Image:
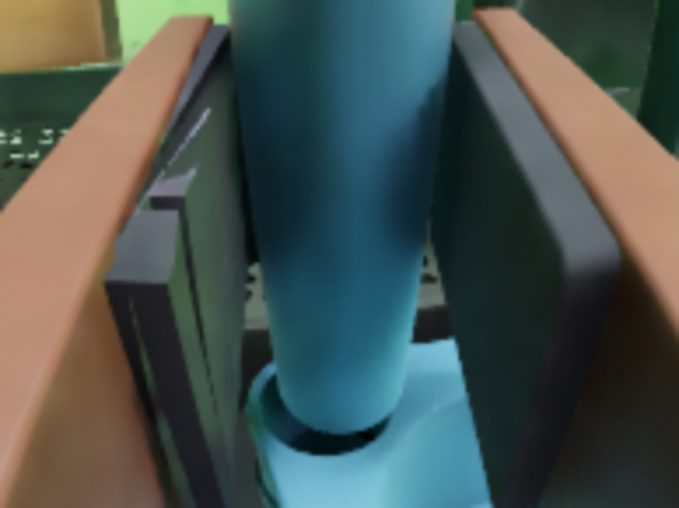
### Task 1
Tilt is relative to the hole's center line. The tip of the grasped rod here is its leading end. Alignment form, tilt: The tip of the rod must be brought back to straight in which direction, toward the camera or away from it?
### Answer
The tip must be brought back 8° toward the camera.

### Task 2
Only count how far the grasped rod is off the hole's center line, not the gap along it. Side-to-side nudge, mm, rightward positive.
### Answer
-2.1 mm
